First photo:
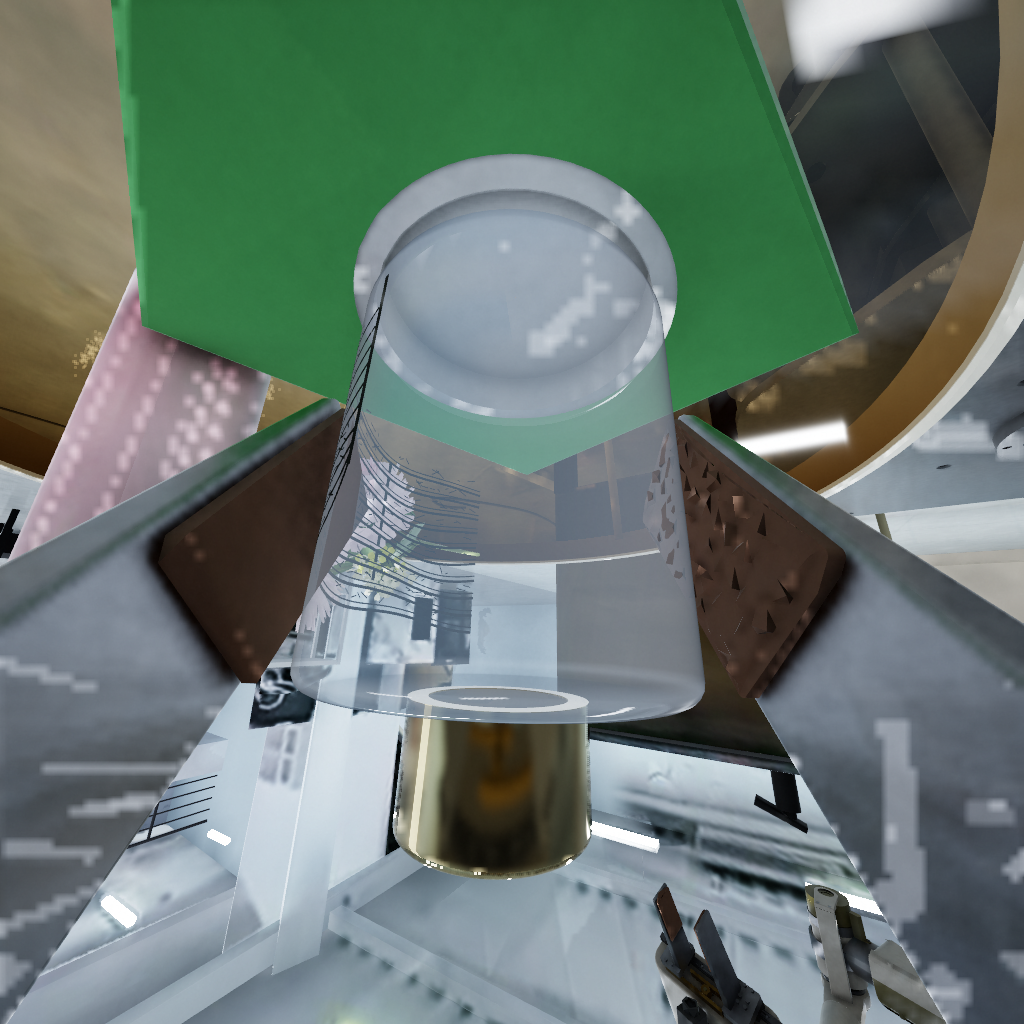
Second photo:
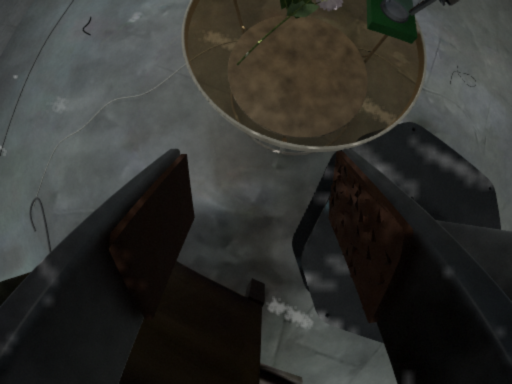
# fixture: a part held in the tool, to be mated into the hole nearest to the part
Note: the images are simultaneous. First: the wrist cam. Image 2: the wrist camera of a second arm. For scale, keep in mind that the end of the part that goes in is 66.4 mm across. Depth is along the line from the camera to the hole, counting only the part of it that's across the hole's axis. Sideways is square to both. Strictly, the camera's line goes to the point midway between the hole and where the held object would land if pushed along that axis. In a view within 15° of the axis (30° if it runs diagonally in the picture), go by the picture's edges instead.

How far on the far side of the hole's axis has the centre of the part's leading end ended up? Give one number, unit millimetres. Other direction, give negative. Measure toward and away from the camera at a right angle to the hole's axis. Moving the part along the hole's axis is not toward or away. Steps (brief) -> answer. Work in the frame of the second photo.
The second photo: leading end at (397, 8), hole at (394, 10)
The first photo: leading end at (513, 350), hole at (514, 335)
Let g be the gap along the axis, d the offset away from the second photo's camera, and s the offset to the right in the second photo
s ≈ 1.5 mm
In the second photo it looks 8.3 mm out along the axis: 0.76 g + 0.65 d = 8.3
In the first photo it looks 3.3 mm out along the axis: 0.73 g - 0.63 d - 0.28 s = 3.3
Solving: g = 8.0 mm, d = 3.4 mm
=> 3.4

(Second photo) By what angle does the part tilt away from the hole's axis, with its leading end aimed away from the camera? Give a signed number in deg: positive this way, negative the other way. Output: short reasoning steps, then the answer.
If it were straight, the part would be seen about 50° from end-on
It's seen about 51° from end-on
Its back end leans 51 - 50 = 1° farther from the camera, so its leading end points closer to the camera
=> -1

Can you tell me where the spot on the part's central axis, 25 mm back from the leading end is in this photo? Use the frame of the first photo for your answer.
(509, 442)

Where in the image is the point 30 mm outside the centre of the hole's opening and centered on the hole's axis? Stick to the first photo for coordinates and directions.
(511, 439)

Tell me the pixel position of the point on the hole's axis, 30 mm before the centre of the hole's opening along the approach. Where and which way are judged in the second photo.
(399, 3)

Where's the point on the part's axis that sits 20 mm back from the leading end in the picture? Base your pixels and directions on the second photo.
(400, 3)

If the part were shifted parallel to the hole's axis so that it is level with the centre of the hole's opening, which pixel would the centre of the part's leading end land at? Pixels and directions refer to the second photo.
(395, 10)

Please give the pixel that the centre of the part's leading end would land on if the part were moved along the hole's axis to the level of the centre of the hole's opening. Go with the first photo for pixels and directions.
(514, 324)
